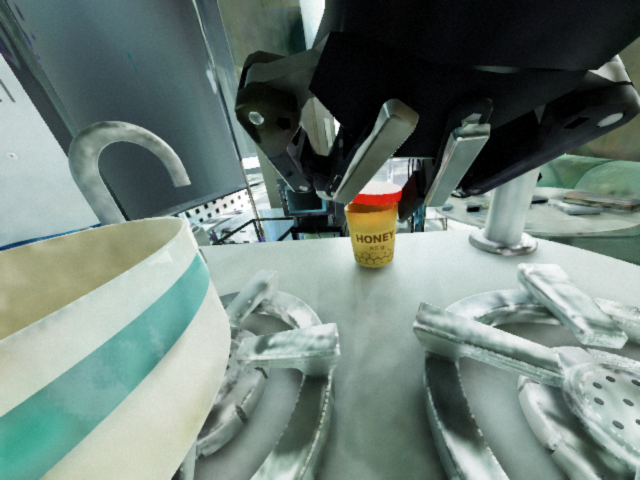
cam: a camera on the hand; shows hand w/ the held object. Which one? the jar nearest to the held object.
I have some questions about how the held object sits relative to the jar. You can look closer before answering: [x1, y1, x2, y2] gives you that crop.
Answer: [320, 150, 430, 260]
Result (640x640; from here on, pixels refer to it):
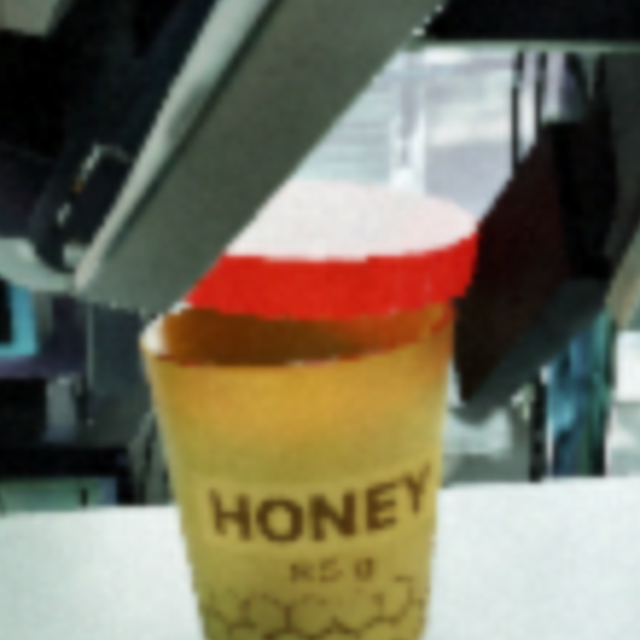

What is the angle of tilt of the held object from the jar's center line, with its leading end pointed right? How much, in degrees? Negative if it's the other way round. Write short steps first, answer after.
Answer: Leading end at (290, 267)
10 mm back along its center line: (297, 197)
If it were straight, that would be at (286, 197)
The difference has a component of 10.6 px right
At about 7.3 px/mm, that's 10.6 / 7.3 = 1.5 mm
Its rear end leans asin(1.5 / 10) = 9° that way, so its leading end points left
Answer: -9
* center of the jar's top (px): (292, 317)
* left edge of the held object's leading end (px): (117, 261)
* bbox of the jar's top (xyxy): [139, 276, 455, 368]
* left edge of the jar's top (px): (139, 332)
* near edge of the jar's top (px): (294, 367)
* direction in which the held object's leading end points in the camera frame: [0.02, 0.89, 0.46]
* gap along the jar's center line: 7.7 mm
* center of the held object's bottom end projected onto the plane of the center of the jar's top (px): (292, 318)
